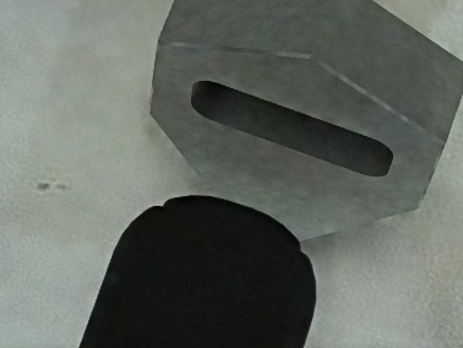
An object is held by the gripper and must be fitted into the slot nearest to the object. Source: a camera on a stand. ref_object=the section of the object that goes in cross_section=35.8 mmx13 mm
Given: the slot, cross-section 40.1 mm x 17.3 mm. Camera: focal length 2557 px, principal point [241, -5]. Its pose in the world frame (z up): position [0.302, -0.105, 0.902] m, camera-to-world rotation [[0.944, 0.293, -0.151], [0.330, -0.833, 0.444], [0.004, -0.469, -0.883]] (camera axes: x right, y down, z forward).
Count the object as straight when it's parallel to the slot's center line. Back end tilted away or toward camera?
toward
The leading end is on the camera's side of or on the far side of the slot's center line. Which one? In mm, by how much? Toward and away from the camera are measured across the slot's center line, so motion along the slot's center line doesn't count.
3.8 mm to the far side
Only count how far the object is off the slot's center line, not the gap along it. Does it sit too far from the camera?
Yes.
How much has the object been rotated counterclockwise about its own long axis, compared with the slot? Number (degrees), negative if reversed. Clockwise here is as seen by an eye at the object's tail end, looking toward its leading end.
1
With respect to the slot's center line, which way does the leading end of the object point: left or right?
left
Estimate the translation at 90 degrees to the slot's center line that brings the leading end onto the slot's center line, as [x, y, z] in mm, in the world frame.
[4.4, 0.0, 3.2]
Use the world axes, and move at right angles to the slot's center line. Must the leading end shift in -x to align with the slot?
no
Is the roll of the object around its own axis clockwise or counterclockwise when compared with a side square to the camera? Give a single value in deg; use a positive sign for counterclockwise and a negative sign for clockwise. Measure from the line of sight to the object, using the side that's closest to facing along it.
2
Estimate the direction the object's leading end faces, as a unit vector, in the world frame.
[-0.04, 1.00, -0.06]
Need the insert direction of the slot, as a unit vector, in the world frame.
[0.00, 1.00, 0.00]
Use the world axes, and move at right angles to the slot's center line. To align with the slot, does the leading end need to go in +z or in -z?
+z
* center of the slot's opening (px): [290, 129]
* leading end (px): [237, 211]
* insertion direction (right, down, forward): [0.33, -0.83, 0.44]
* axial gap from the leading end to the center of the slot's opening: 17.9 mm
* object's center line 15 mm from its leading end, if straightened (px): [210, 282]
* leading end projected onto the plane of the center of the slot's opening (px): [268, 129]
